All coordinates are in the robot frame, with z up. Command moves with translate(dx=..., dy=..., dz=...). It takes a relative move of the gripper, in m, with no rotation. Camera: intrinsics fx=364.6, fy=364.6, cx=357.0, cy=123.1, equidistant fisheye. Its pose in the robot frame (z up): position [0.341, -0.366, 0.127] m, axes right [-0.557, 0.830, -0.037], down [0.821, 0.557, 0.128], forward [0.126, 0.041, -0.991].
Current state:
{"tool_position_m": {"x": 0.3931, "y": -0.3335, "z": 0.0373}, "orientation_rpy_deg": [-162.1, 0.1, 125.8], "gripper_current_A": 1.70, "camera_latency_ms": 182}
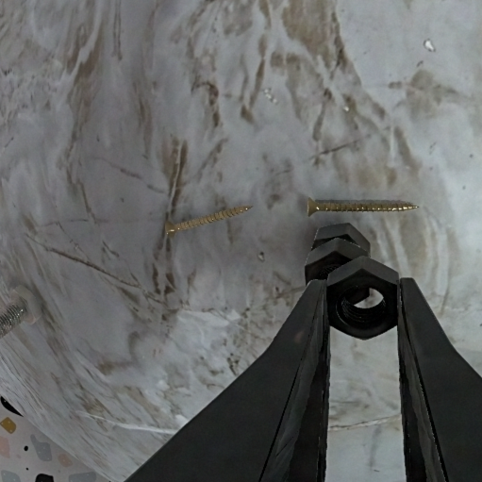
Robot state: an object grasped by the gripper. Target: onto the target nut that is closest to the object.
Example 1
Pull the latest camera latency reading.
182 ms
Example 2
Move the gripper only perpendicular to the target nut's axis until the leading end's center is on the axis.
translate(dx=0.0065, dy=-0.0064, dz=0.0000)
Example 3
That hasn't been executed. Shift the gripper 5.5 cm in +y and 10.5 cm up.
translate(dx=0.0000, dy=0.0550, dz=0.1050)
